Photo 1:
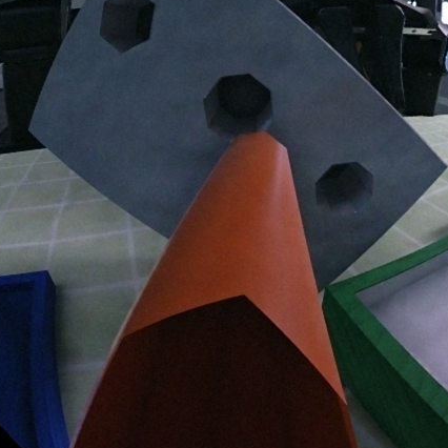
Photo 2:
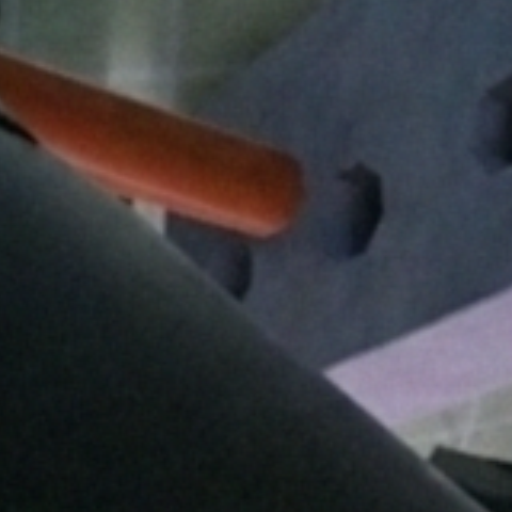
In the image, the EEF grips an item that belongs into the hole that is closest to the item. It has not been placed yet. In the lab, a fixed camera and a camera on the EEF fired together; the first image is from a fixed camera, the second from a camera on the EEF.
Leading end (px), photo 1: (255, 164)
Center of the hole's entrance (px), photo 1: (238, 109)
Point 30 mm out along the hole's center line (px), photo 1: (226, 150)
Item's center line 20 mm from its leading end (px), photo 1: (250, 194)
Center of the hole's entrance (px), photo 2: (349, 213)
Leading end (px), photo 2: (273, 193)
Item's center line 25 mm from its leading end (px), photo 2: (174, 161)
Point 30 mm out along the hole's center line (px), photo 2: (218, 171)
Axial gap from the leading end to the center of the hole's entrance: 9.4 mm
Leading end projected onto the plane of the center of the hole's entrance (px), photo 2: (312, 205)
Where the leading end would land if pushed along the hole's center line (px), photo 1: (256, 150)
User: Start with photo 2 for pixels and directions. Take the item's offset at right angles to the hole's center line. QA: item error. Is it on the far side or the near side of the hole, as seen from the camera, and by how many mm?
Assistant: Far side, 12.6 mm
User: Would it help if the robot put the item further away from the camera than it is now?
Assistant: No
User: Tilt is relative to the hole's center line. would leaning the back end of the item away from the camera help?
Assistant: yes
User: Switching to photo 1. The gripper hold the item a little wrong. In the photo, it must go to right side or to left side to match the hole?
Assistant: Left side
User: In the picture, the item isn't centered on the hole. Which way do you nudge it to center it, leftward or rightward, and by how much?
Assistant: Leftward, 6.2 mm
